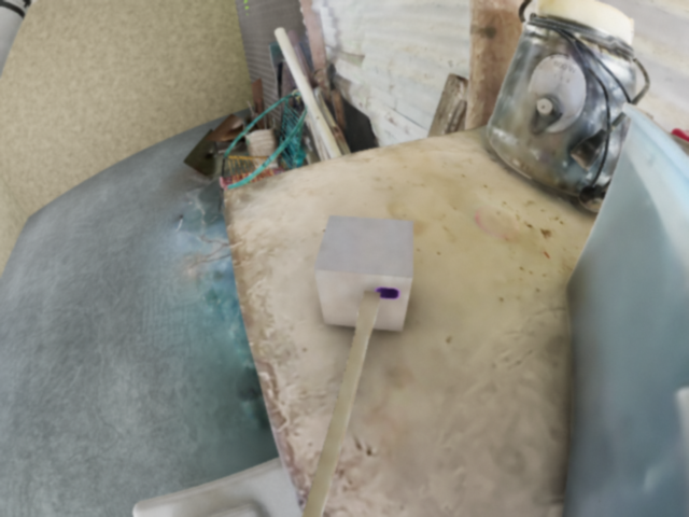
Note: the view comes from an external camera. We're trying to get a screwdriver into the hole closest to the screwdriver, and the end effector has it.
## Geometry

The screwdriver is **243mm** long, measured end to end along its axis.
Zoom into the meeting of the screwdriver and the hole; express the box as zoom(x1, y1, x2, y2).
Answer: zoom(310, 250, 420, 360)
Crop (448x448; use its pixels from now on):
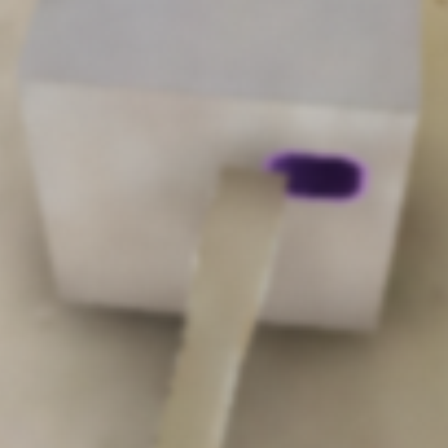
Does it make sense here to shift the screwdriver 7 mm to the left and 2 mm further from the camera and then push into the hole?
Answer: No. That move goes the wrong way. Tilt the screwdriver's rear end 5° to the right, pivoting on its leading end. Move the screwdriver 7 mm to the right and 2 mm further from the camera. Then push it straight in.
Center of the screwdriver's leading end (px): [255, 171]
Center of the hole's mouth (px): [315, 177]
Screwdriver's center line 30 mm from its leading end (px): [200, 397]
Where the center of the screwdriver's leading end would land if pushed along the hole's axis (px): [256, 160]
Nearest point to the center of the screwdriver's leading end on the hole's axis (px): [314, 188]
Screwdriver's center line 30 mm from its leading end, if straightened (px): [224, 406]
